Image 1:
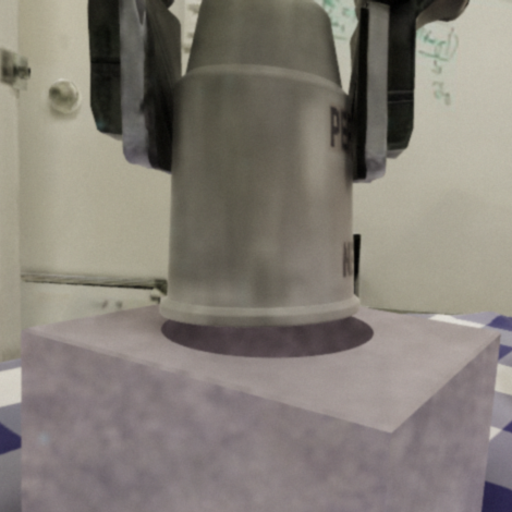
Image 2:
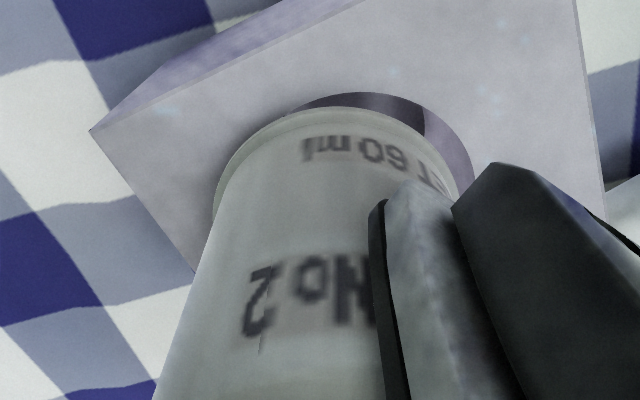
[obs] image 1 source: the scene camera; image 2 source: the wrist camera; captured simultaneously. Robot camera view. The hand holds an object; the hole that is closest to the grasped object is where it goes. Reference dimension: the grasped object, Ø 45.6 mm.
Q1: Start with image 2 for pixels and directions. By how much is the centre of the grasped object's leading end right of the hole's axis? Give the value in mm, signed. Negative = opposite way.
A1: -4.0
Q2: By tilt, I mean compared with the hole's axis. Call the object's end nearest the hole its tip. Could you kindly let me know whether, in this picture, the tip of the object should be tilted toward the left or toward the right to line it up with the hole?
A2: The tip should be tilted toward the left.
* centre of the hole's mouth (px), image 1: (272, 326)
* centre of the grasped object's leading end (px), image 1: (264, 308)
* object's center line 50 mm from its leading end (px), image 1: (266, 97)
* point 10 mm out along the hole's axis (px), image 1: (275, 284)
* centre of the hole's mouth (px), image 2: (354, 212)
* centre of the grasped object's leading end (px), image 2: (335, 222)
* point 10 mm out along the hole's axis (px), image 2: (361, 240)
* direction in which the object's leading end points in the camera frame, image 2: [0.02, -0.50, 0.87]
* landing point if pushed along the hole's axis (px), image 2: (334, 213)
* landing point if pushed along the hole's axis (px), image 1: (264, 322)
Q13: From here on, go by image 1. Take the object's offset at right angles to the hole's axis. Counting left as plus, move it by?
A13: -2.1 mm
